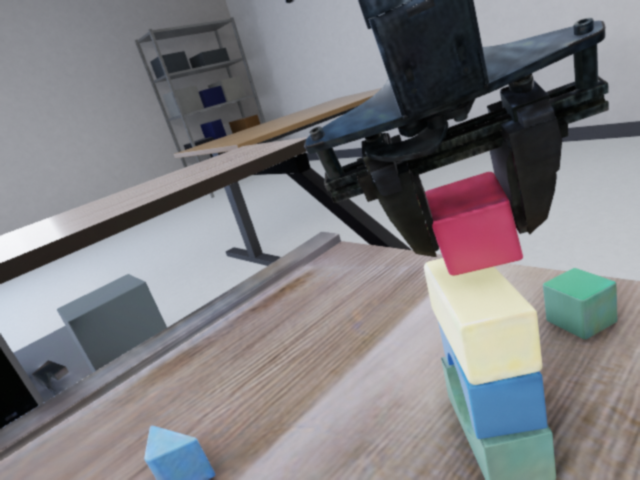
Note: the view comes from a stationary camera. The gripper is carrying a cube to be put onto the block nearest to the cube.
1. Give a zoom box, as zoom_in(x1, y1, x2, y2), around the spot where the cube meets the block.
zoom_in(380, 170, 610, 400)
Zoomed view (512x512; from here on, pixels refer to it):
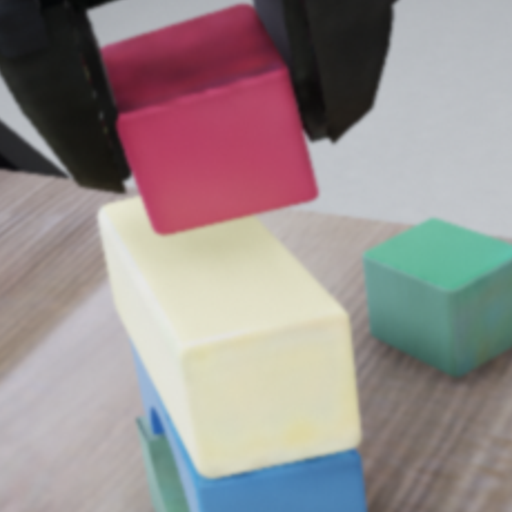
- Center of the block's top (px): (202, 248)
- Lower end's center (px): (221, 178)
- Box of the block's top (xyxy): [96, 174, 347, 346]
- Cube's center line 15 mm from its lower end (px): (203, 117)
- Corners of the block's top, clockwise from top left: (96, 204), (220, 174), (347, 308), (179, 346)
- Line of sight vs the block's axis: 60.0°
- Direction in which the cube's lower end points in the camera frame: [0.40, 0.80, 0.45]
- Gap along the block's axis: 10.8 mm
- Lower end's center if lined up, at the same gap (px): (195, 200)
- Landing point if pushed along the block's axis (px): (228, 225)
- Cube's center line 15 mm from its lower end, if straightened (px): (211, 109)

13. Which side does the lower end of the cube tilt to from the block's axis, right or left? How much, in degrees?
6.3° right

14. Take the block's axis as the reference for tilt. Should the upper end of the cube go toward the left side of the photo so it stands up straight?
No

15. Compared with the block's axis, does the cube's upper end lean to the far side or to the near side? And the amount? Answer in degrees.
9.9° to the near side

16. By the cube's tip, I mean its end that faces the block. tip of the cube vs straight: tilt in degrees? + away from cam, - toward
+9.9°

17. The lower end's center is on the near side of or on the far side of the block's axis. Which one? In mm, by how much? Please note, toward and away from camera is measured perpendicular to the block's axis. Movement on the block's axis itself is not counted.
8.3 mm to the far side

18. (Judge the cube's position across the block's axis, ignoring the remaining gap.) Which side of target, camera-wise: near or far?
Far.

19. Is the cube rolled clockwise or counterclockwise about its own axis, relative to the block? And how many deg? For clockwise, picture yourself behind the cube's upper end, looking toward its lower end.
12.1° clockwise

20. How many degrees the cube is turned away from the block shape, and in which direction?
12.1° clockwise

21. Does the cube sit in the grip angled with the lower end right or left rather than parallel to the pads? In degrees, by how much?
0.2° right
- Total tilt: 11.7°
